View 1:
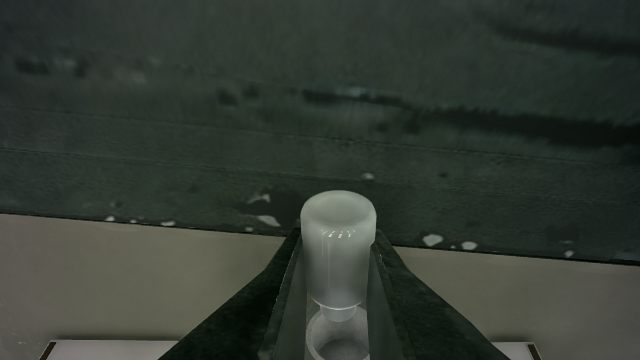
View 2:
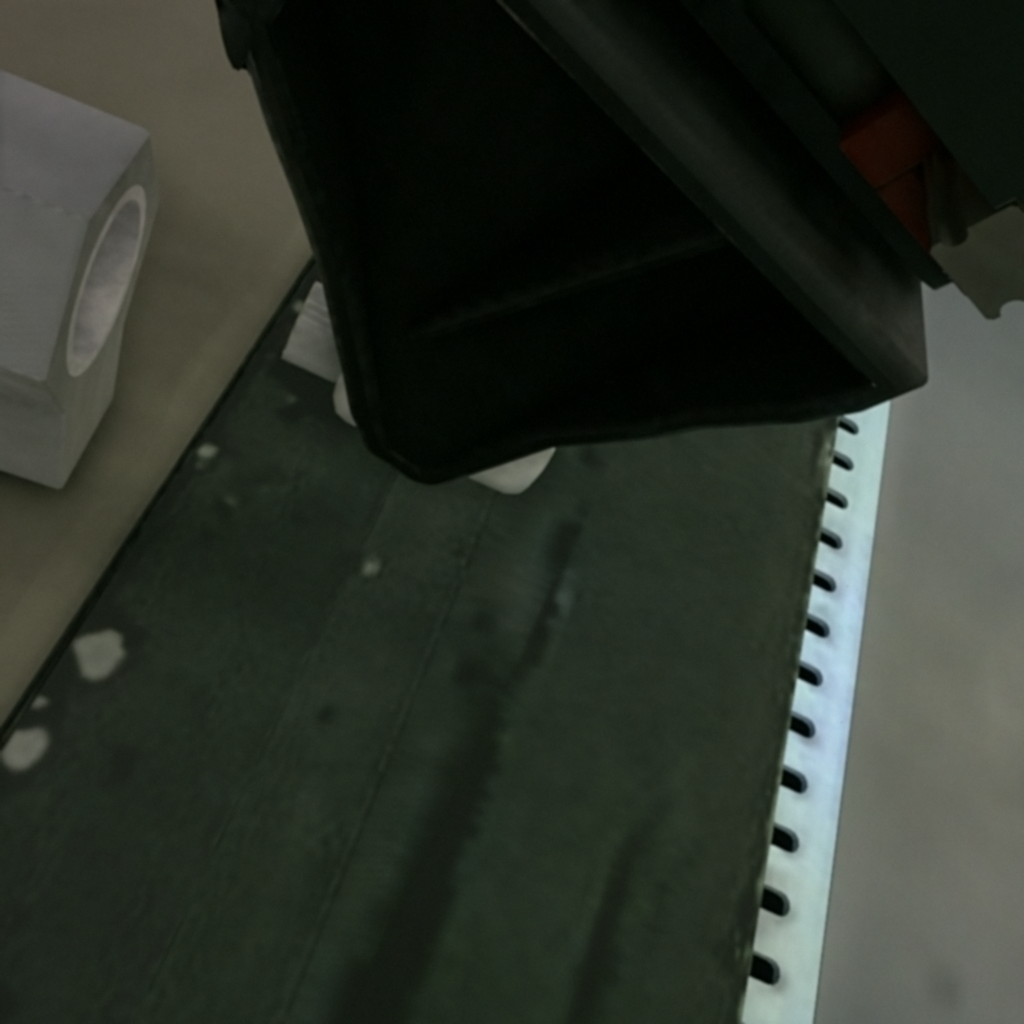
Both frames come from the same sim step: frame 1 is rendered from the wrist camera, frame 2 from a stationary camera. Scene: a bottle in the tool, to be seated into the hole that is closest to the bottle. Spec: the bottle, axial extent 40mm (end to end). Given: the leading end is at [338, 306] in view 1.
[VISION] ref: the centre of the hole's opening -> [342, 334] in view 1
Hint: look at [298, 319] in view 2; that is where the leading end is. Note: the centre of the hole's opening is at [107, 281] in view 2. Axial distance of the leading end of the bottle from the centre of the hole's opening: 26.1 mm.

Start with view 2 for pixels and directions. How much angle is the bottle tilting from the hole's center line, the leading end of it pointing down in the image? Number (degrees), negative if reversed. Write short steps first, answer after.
Leading end at [298, 319]
10 mm back along its center line: [363, 350]
If it were straight, that would be at [365, 345]
The difference has a component of 5.7 px down in the image
At about 6.99 px/mm, that's 5.7 / 6.99 = 0.8 mm
Its tail end leans asin(0.8 / 10) = 5° that way, so its leading end points up in the image
So: -5
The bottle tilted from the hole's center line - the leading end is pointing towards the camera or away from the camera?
Towards
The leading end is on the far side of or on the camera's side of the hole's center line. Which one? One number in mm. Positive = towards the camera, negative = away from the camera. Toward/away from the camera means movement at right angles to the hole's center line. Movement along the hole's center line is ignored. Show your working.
View 2: leading end at [298, 319], hole at [107, 281]
View 1: leading end at [338, 306], hole at [342, 334]
Let g be the gap along the axis, d the offset away from view 2's camera, and s the offset downward in view 2
s ≈ -4.5 mm
In view 2 it looks 25.0 mm out along the axis: 0.98 g + 0.21 d = 25.0
In view 1 it looks -1.6 mm across the axis (right is positive): -0.66 d + 0.75 s = -1.6
Solving: g = 26.1 mm, d = -2.7 mm
So: +2.7
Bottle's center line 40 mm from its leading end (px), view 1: [338, 207]
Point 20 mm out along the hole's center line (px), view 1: [342, 304]
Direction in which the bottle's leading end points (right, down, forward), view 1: [0.02, 0.85, 0.53]
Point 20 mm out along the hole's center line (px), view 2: [247, 334]
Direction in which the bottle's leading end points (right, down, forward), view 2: [-0.88, -0.39, -0.28]
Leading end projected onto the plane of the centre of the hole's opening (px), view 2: [114, 249]
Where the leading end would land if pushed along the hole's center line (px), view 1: [338, 347]
